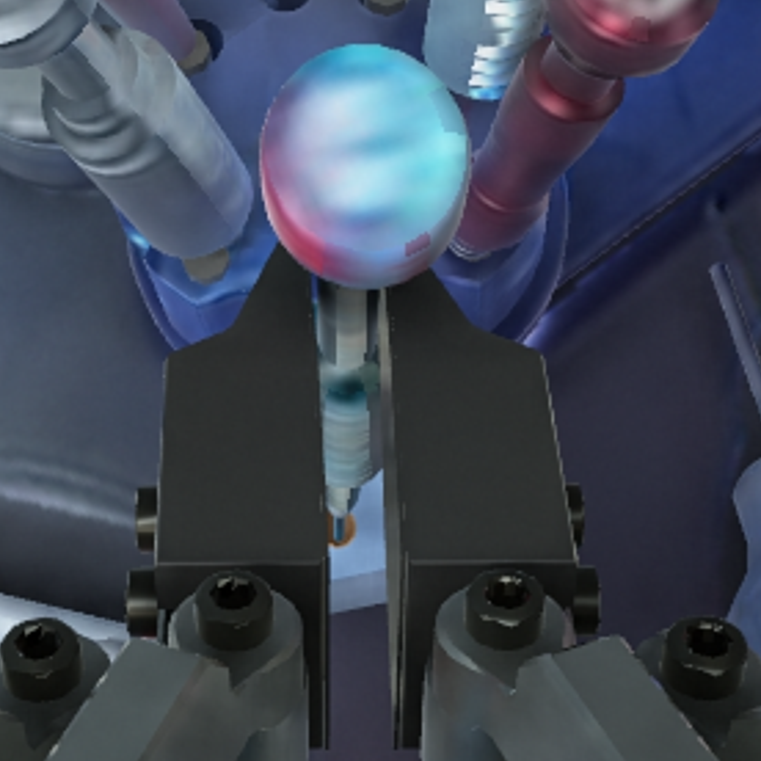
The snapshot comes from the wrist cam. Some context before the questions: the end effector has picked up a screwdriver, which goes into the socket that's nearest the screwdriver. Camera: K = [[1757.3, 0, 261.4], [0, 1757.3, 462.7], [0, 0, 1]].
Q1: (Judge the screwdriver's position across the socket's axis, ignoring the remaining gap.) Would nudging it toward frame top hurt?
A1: No

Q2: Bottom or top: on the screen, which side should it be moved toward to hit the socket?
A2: top

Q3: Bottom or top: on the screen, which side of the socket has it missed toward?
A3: bottom
